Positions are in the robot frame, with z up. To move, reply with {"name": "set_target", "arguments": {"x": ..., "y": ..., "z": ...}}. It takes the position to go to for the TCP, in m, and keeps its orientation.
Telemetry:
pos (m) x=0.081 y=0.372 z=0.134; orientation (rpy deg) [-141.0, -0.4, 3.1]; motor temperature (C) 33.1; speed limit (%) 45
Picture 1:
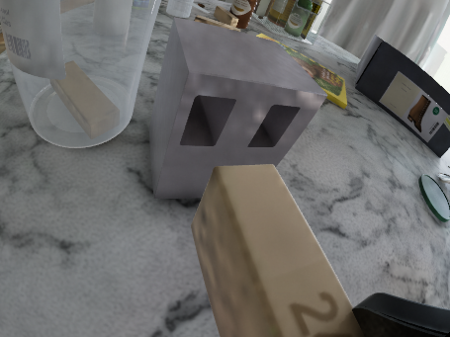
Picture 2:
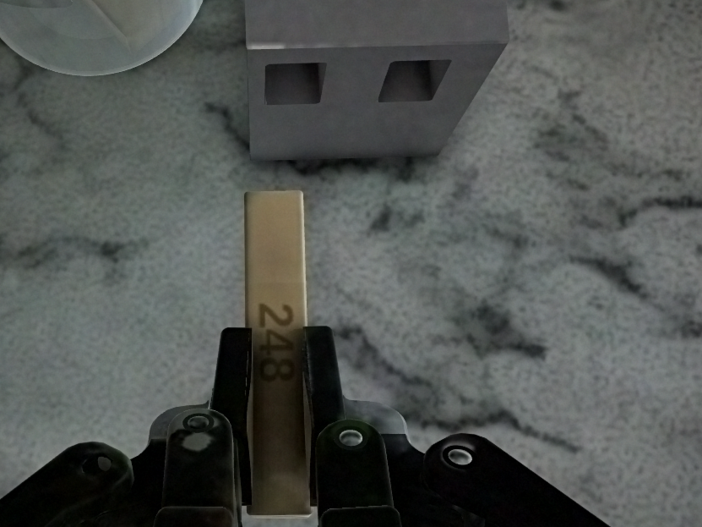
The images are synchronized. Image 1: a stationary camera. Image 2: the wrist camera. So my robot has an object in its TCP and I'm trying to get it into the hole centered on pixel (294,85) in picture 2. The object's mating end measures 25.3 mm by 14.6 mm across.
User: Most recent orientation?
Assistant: [-141.0, -0.4, 3.1]

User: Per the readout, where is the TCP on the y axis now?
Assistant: 0.372
